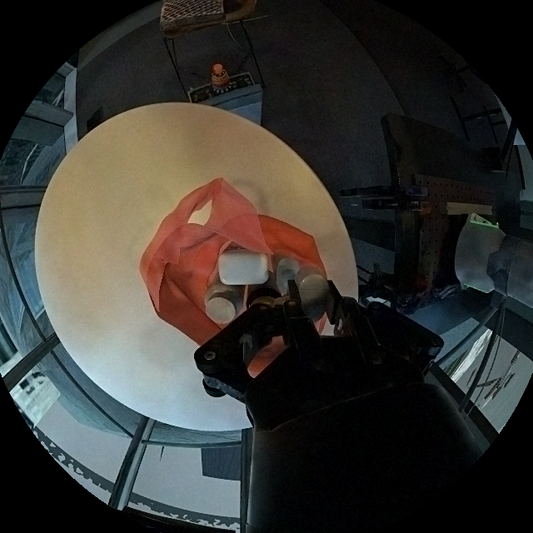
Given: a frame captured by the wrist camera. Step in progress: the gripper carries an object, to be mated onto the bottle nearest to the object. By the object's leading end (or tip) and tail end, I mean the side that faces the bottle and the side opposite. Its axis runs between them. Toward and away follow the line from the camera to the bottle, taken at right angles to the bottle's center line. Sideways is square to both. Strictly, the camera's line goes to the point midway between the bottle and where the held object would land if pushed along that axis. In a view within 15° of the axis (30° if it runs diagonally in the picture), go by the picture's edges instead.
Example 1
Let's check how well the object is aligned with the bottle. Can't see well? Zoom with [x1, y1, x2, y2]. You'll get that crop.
[250, 230, 350, 330]
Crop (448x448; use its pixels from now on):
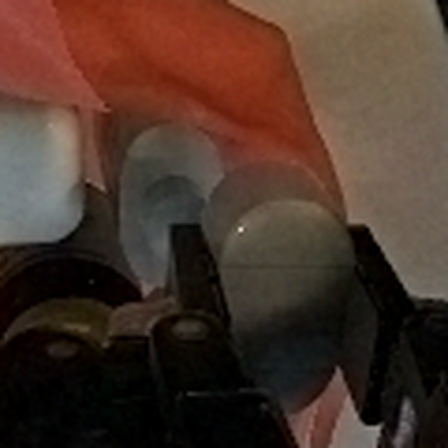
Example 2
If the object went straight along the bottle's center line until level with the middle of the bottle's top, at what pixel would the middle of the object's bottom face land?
(219, 196)
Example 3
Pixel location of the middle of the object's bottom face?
(261, 267)
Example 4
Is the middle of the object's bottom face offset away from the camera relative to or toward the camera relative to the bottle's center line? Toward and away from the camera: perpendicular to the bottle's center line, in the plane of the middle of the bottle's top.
Toward
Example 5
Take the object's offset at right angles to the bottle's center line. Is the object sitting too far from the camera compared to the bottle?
No
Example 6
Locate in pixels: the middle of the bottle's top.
(182, 228)
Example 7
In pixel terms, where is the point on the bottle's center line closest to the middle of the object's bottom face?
(215, 305)
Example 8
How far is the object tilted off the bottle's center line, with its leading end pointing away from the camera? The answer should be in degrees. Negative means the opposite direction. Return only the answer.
-1
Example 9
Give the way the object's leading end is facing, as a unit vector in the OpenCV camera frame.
[0.03, -0.34, 0.94]
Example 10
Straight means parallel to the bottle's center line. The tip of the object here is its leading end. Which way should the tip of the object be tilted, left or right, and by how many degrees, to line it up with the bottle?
Left, 5 degrees
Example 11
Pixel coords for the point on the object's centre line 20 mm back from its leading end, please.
(279, 318)
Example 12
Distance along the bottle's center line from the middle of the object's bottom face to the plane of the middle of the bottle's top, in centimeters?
4.2 cm
